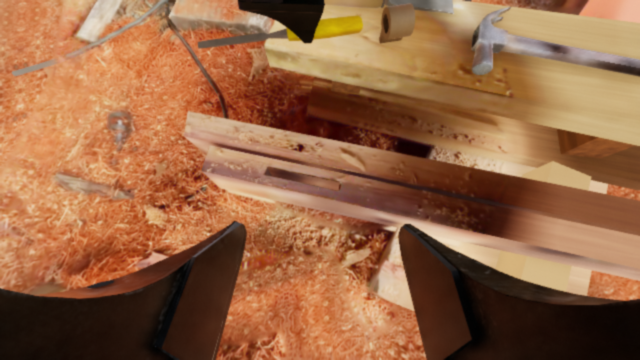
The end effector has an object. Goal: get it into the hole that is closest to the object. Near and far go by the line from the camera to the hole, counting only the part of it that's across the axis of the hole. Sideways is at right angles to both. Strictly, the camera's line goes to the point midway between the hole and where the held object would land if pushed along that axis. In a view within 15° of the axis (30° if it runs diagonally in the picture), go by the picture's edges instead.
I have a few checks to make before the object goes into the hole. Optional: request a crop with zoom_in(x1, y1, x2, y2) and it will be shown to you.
zoom_in(320, 0, 420, 100)
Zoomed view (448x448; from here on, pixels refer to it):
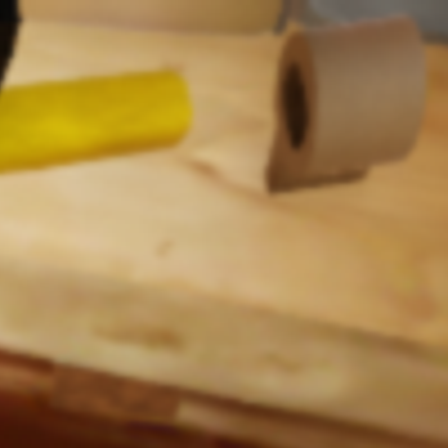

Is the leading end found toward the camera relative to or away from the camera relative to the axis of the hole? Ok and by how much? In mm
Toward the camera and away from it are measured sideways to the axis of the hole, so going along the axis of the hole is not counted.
Hard to tell from this view: probably between 16 mm toward and 3 mm away. I'd look again from closer, or from another side.

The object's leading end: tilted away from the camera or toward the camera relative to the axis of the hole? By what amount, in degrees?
Toward, 1 degree

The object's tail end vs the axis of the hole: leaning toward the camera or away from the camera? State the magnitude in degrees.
Away, 1 degree
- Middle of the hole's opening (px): [295, 106]
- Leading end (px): [188, 107]
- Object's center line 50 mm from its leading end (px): [40, 126]
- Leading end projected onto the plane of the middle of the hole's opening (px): [299, 90]
